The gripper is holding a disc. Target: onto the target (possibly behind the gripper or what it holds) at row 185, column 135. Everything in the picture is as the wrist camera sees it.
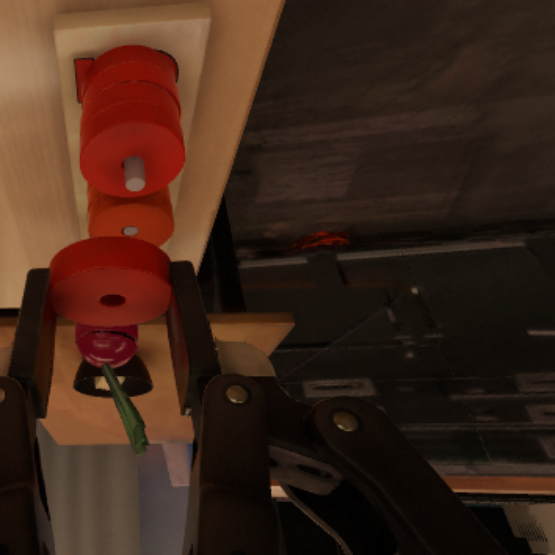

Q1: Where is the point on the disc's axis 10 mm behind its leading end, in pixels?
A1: (110, 300)

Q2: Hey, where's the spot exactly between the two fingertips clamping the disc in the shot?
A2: (109, 283)

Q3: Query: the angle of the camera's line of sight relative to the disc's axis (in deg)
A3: 59 degrees

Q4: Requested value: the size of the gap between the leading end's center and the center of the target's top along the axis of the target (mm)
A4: 34 mm

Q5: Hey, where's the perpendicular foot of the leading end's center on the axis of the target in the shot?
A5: (140, 271)

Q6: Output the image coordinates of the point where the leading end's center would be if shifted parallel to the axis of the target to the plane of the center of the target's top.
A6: (107, 185)

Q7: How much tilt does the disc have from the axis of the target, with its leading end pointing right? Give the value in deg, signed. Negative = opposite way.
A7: 0
